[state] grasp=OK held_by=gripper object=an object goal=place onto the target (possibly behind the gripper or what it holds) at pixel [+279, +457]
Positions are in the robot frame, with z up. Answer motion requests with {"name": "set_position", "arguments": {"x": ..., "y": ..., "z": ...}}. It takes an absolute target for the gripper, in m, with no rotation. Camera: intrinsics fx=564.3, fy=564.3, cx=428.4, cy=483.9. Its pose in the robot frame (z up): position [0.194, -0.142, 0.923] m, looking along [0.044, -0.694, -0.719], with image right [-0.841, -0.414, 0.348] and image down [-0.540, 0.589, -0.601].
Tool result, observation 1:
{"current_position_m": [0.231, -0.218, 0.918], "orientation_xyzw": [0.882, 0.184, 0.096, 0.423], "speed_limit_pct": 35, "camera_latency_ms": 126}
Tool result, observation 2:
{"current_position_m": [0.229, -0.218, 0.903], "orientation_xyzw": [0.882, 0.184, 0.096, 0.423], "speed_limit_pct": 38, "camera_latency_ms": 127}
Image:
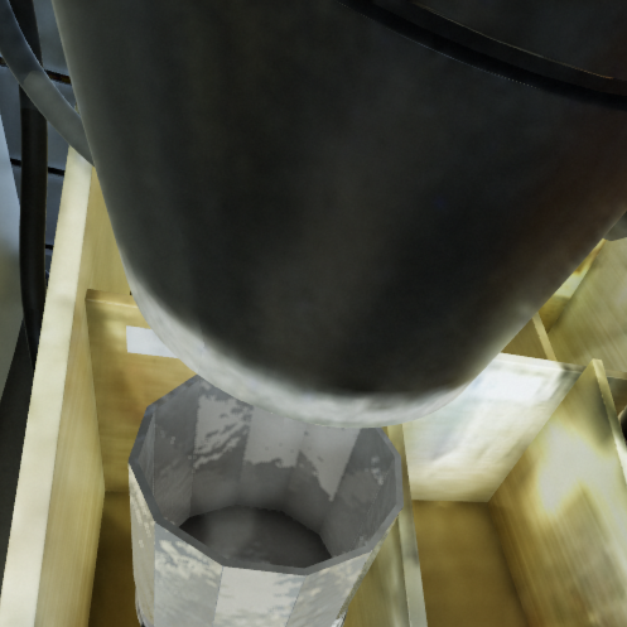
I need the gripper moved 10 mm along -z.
{"name": "set_position", "arguments": {"x": 0.229, "y": -0.218, "z": 0.893}}

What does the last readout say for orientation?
[0.882, 0.184, 0.096, 0.423]
